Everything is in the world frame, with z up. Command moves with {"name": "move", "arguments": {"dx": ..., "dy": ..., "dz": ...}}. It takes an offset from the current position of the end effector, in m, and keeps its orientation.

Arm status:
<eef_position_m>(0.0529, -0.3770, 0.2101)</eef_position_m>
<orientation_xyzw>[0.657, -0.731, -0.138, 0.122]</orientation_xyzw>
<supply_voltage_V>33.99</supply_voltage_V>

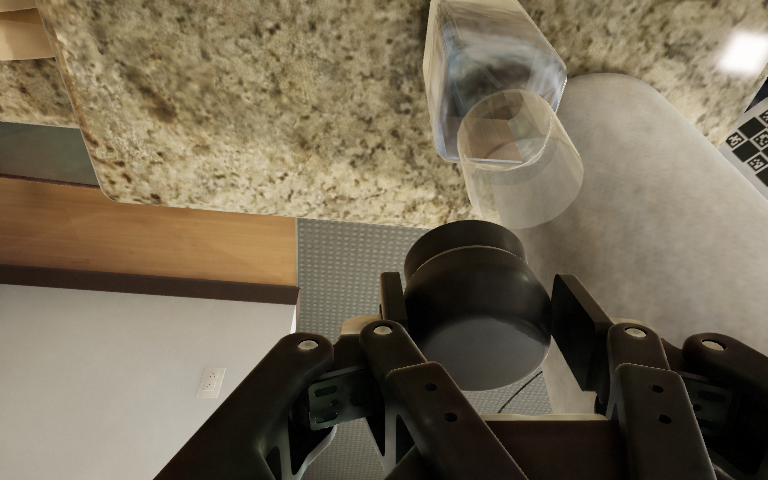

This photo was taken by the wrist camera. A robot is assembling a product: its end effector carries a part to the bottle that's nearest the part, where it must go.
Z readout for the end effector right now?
0.2101 m
